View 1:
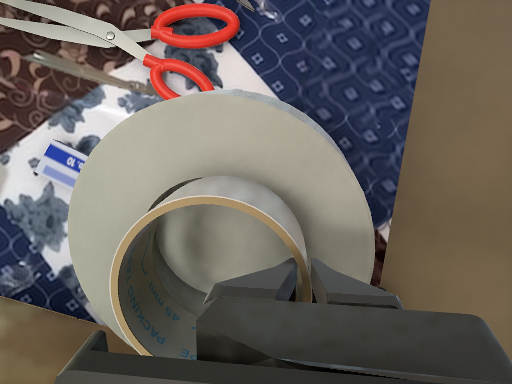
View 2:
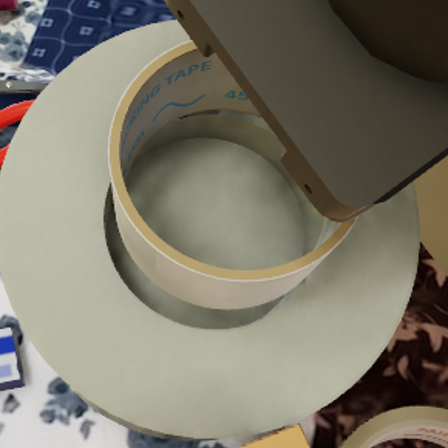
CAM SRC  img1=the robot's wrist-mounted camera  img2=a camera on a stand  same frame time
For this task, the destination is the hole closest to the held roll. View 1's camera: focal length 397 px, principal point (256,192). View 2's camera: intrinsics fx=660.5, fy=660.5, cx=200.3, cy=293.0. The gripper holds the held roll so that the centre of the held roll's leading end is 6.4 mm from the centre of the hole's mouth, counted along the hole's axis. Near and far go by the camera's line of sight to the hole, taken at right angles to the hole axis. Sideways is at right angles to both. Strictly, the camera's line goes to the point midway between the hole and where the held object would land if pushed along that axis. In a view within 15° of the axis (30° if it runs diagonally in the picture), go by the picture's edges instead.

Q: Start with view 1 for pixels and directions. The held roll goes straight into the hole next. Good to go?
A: No. Swing the held roll's tail end 5° to the far side, pivoting on its leading end. Move the held roll 4.7 mm left and 4.6 mm to the far side. Then slide it straight in.
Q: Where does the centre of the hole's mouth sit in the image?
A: (215,253)
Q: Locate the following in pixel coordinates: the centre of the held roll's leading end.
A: (224,255)
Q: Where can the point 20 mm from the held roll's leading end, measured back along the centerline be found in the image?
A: (218,270)
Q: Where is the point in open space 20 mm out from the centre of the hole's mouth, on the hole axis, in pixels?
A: (207,271)
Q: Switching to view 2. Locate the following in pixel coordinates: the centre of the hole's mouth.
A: (214,220)
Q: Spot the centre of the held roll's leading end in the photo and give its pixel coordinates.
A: (225,201)
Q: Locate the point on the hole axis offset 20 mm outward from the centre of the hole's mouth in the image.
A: (221,207)
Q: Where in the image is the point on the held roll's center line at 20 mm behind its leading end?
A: (231,182)
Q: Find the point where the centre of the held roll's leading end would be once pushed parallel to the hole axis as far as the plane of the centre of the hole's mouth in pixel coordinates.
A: (222,206)
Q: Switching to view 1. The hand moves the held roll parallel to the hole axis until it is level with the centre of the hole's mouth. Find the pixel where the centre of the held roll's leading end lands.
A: (226,249)
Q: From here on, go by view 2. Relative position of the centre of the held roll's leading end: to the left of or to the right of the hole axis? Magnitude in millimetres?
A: 0.3 mm right
